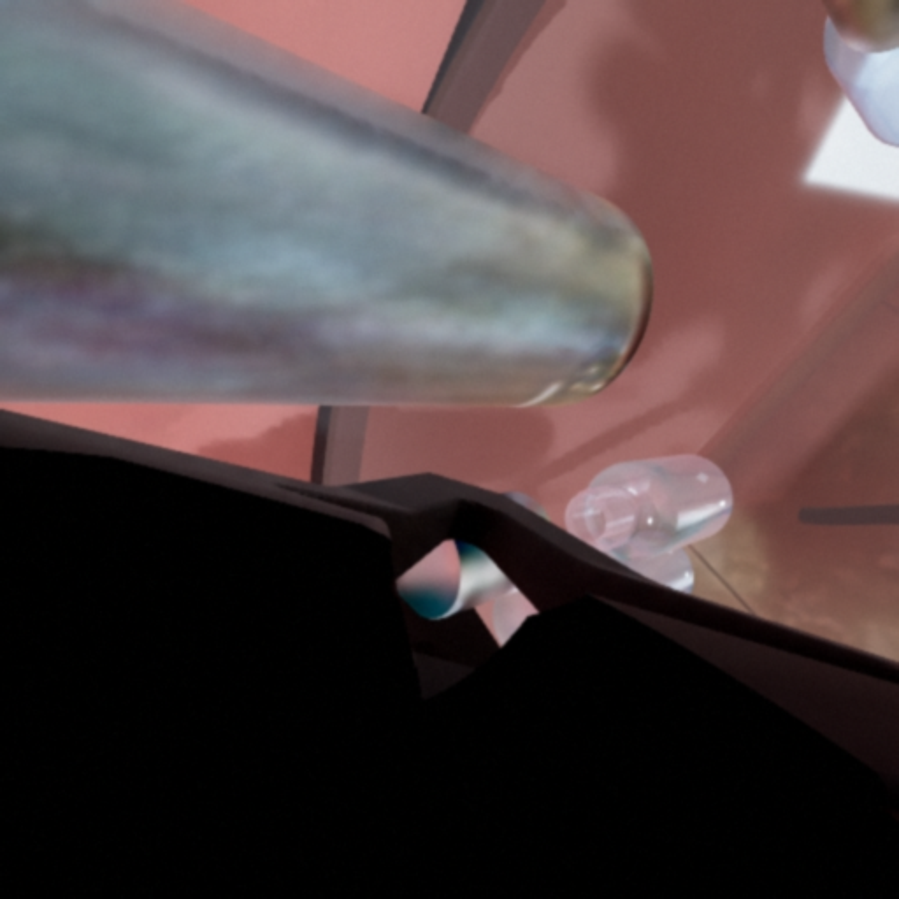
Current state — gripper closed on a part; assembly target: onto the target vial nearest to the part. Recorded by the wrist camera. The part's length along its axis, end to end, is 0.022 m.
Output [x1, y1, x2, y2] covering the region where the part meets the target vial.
[380, 370, 750, 740]
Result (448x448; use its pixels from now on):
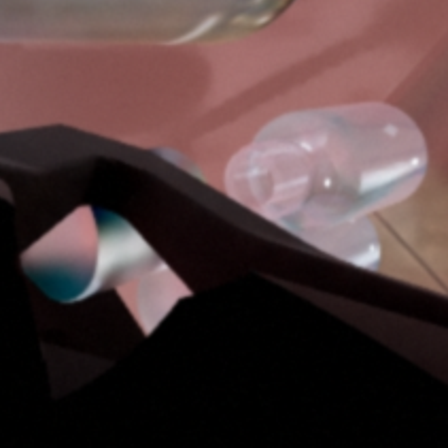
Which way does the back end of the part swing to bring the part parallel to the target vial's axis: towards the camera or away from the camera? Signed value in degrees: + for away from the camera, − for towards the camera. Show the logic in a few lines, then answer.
If it were straight, the part would be seen about 41° from end-on
It's seen about 41° from end-on
Its back end leans 41 - 41 = 0°
So: 0
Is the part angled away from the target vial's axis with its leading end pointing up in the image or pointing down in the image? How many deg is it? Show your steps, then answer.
Leading end at (166, 205)
20 mm back along its center line: (62, 231)
If it were straight, that would be at (63, 230)
The difference has a component of 0.1 px down in the image
At about 8.28 px/mm, that's 0.1 / 8.28 = 0.0 mm
Its back end leans asin(0.0 / 20) = 0° that way
So: 0°
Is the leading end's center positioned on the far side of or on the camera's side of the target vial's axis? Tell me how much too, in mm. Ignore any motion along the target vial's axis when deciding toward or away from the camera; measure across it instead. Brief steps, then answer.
Leading end at (166, 205), target vial at (252, 183)
Gap along the axis ≈ 29.6 mm
Pushed straight on, it lands at (276, 178)
Its miss has a component of 23.8 px towards the camera
Scale that way ≈ 4.92 px/mm
Offset = 23.8 / 4.92 = 4.8 mm
So: camera's side, 4.8 mm
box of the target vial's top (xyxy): [224, 149, 283, 217]
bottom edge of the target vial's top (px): (262, 217)
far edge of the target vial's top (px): (224, 190)
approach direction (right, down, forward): [0.72, -0.05, 0.69]
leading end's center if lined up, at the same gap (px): (142, 210)
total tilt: 1°
